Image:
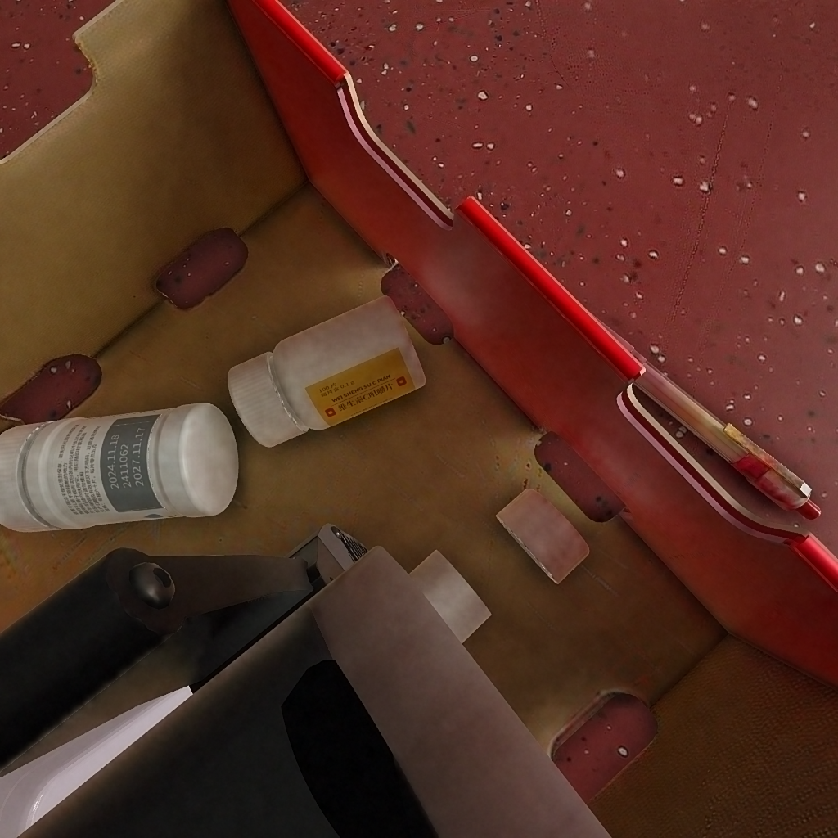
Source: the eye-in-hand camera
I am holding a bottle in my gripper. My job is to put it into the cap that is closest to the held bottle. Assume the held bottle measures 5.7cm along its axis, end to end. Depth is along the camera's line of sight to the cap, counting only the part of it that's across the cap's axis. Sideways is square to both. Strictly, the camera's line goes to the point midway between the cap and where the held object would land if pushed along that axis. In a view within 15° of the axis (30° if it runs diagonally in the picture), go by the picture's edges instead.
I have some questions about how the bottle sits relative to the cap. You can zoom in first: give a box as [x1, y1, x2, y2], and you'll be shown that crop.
[410, 430, 650, 670]
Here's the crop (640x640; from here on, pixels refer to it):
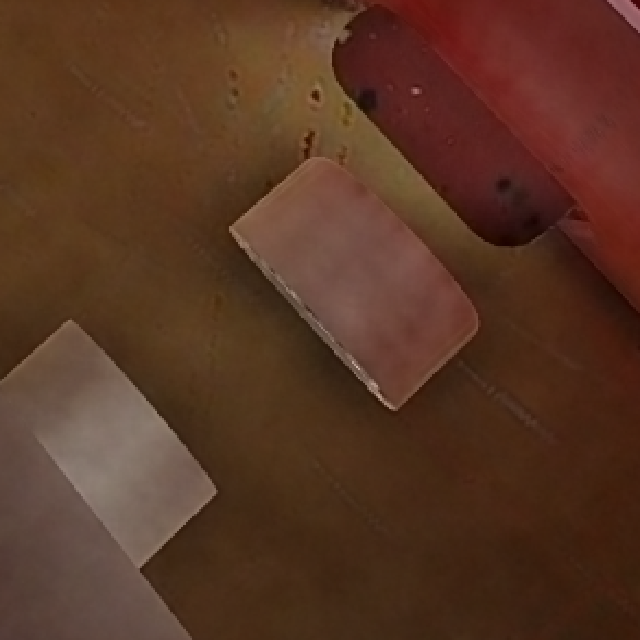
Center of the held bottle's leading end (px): (141, 403)
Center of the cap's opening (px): (308, 317)
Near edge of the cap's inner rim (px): (312, 316)
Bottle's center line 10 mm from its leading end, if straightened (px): (79, 460)
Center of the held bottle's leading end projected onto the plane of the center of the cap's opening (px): (278, 279)
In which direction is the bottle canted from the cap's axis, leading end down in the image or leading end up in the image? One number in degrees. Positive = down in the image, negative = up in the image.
-1
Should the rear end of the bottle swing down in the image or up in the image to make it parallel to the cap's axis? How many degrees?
1° up
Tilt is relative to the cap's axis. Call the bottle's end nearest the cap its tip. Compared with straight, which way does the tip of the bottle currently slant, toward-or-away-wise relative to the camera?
Away from the camera
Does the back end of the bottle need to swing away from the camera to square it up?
Yes
